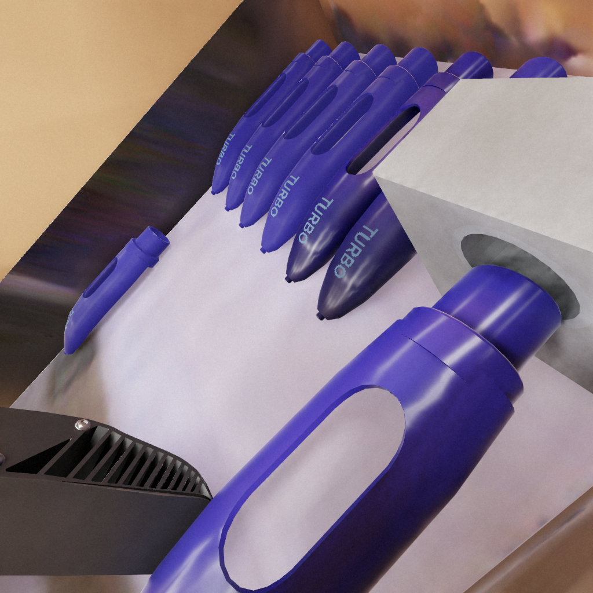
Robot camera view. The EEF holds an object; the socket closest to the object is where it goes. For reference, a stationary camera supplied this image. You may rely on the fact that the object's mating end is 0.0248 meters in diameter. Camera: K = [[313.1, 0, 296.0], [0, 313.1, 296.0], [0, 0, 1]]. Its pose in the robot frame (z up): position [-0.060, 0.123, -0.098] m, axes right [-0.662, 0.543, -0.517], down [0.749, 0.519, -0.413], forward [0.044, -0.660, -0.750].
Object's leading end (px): (512, 295)
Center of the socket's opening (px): (512, 276)
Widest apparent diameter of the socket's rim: 139 px
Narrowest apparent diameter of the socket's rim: 50 px
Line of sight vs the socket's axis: 68.8 deg
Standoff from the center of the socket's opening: 0.22 cm
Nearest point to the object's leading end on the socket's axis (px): (506, 283)
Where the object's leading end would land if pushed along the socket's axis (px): (518, 289)

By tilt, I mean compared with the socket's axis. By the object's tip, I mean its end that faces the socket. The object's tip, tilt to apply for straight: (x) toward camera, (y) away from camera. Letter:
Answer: x

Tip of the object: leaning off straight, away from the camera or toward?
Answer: Away

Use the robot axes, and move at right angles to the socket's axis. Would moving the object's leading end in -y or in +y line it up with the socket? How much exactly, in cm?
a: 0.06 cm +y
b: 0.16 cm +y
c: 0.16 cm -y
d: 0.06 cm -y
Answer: c

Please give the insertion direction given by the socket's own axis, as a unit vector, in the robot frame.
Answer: [-1.00, 0.06, 0.00]

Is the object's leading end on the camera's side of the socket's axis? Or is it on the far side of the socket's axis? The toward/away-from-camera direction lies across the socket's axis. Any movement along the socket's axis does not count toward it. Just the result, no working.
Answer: Far side

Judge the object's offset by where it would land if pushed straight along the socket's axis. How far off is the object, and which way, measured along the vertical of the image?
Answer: 3.1 mm toward the bottom

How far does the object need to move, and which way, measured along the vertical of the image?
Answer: 3.1 mm toward the top

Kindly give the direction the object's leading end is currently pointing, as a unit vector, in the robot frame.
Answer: [-0.99, -0.02, -0.11]
